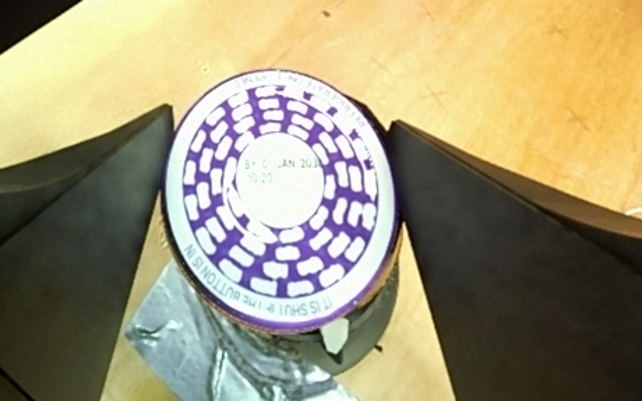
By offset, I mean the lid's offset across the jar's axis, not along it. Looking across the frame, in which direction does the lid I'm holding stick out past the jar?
To the left.
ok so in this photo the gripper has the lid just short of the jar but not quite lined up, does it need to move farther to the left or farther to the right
farther to the right
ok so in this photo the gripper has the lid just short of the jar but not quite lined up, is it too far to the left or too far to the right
too far to the left
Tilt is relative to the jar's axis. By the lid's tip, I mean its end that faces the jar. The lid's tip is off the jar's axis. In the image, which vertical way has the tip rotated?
Up
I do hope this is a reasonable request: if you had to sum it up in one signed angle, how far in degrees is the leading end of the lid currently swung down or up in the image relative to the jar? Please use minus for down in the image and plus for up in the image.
+2°
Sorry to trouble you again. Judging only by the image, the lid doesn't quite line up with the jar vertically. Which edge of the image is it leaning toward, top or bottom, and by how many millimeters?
Bottom, 5 mm
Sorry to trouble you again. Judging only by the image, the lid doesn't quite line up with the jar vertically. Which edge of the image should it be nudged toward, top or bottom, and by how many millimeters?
Top, 5 mm
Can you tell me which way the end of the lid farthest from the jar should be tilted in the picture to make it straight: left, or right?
Left
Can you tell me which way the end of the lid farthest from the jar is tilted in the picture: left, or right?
Right
